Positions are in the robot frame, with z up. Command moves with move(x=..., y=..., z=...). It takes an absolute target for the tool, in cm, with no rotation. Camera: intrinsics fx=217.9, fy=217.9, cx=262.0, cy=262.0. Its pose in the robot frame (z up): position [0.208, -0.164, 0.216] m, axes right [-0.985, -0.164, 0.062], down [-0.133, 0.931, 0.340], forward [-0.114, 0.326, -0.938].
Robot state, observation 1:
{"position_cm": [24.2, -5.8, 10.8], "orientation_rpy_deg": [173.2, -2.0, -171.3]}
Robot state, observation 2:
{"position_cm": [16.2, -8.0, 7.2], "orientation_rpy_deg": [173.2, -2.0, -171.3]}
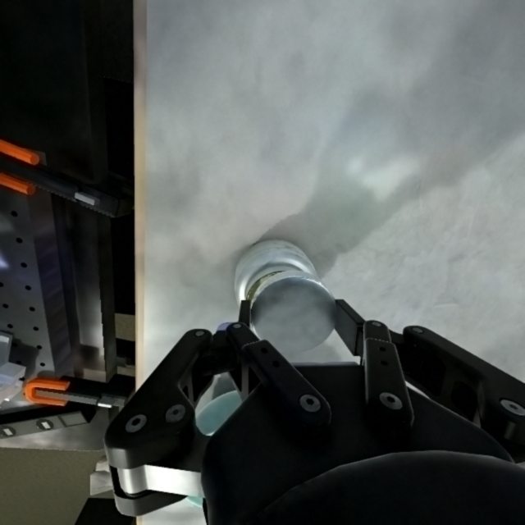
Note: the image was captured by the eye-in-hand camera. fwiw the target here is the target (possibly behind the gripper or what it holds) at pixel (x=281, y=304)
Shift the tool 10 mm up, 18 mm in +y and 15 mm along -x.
move(x=14.7, y=-6.2, z=8.2)
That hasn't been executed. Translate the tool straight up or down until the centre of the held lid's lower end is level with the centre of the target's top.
move(x=16.2, y=-8.0, z=6.2)
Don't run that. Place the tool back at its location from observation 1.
move(x=24.2, y=-5.8, z=10.8)
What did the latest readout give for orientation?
[173.2, -2.0, -171.3]
